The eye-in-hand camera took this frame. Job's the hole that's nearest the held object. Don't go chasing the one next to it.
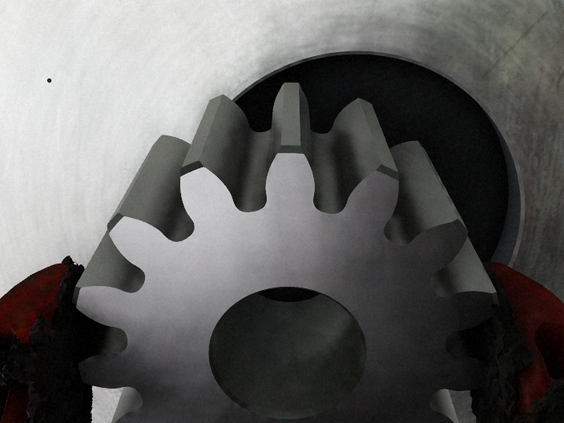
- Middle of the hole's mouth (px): (353,230)
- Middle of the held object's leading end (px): (289,249)
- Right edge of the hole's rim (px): (522,219)
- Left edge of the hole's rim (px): (184,240)
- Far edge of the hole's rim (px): (358,370)
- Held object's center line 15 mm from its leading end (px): (288,306)
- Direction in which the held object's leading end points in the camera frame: [-0.03, -0.49, 0.87]
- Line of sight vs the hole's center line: 24°
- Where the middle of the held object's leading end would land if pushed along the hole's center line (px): (291,206)
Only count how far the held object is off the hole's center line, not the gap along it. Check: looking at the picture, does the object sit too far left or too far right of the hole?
Too far left
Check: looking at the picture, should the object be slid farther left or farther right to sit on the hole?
Farther right
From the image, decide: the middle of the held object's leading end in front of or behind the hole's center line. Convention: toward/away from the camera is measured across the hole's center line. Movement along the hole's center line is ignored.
In front
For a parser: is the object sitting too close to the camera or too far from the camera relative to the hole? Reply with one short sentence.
It is too close to the camera.
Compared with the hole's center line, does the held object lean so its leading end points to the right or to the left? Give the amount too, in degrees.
1° left
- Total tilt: 1°
